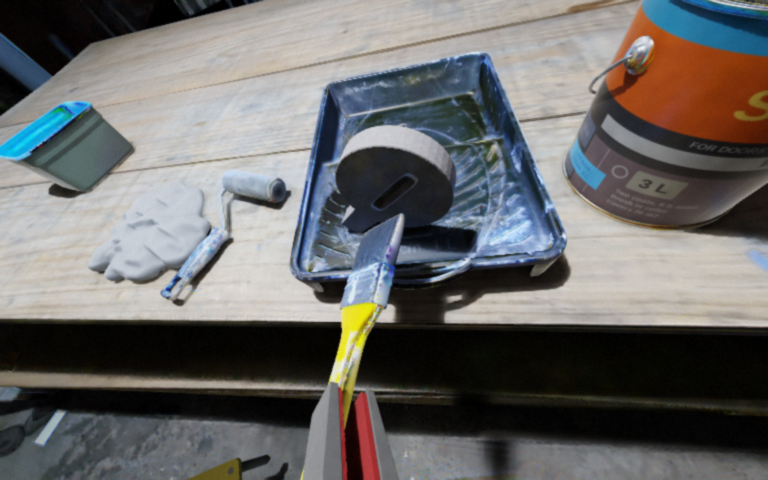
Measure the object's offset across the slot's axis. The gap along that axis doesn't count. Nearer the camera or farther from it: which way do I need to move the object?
Nearer the camera.
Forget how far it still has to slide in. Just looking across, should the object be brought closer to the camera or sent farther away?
closer
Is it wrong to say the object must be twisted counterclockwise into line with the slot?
No
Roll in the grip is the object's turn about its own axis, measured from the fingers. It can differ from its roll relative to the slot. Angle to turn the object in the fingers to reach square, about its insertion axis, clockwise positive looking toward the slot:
-11°
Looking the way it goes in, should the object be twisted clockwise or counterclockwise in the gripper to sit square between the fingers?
It should be twisted counterclockwise in the gripper.
